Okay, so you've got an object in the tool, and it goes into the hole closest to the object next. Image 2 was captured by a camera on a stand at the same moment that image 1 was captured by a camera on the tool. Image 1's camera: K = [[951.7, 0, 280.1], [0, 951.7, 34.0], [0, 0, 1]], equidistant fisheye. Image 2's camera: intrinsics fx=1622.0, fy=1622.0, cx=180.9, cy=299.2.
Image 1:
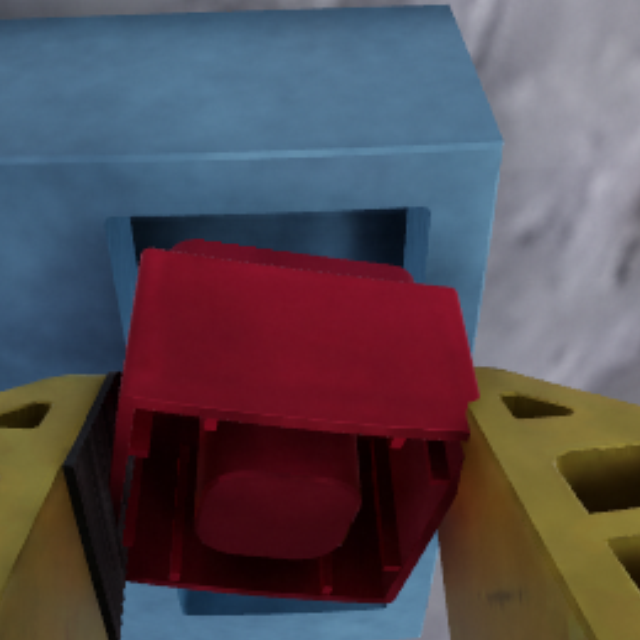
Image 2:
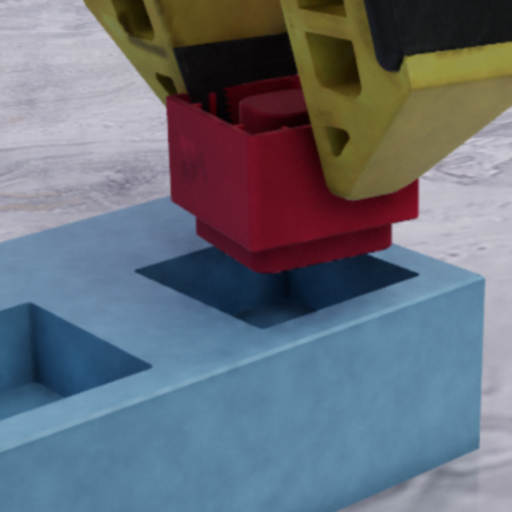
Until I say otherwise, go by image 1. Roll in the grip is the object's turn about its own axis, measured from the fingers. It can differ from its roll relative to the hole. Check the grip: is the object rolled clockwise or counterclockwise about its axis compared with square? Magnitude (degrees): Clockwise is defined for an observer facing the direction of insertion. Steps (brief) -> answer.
Across its leading end, its midline runs from [155, 321] to [389, 350]
Square in the fingers, that would run from [155, 336] to [393, 335]
So it's rolled about 11° clockwise
Answer: Clockwise, 11°
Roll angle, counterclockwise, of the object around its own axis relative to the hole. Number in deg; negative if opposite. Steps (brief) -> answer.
Across its leading end, its midline runs from [155, 321] to [389, 350]
Matched to the hole, that would run from [155, 338] to [393, 333]
So it's rolled about 12° clockwise
Answer: -12
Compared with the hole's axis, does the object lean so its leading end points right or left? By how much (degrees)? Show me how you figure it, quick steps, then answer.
Leading end at [274, 337]
20 mm back along its center line: [275, 483]
If it were straight, that would be at [278, 482]
The difference has a component of 2.9 px left
At about 10.38 px/mm, that's 2.9 / 10.38 = 0.3 mm
Its back end leans asin(0.3 / 20) = 1° that way, so its leading end points right
Answer: Right, 1°
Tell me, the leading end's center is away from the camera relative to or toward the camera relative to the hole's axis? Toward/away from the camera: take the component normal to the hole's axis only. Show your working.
Image 1: leading end at [274, 337], hole at [271, 328]
Image 2: leading end at [292, 239], hole at [275, 272]
Let g be the gap along the axis, d the offset away from image 1's camera, and s the offset to the right in image 1
s ≈ 0.3 mm
In image 1 it looks 1.1 mm out along the axis: 0.72 g + 0.7 d = 1.1
In image 2 it looks 5.6 mm out along the axis: 0.93 g - 0.23 d - 0.28 s = 5.6
Solving: g = 5.2 mm, d = -3.8 mm
Answer: Toward
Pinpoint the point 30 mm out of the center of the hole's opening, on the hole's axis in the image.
[277, 543]
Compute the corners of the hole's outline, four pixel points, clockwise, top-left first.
[103, 216], [431, 206], [410, 414], [140, 422]
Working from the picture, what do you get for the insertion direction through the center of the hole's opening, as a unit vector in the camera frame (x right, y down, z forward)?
[-0.02, -0.47, 0.88]
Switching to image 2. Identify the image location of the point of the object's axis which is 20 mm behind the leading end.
[289, 127]
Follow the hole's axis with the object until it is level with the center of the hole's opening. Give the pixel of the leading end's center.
[292, 267]
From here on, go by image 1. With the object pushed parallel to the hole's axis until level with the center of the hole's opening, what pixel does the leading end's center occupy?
[273, 306]
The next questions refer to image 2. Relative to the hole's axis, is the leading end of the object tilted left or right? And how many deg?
Right, 1°
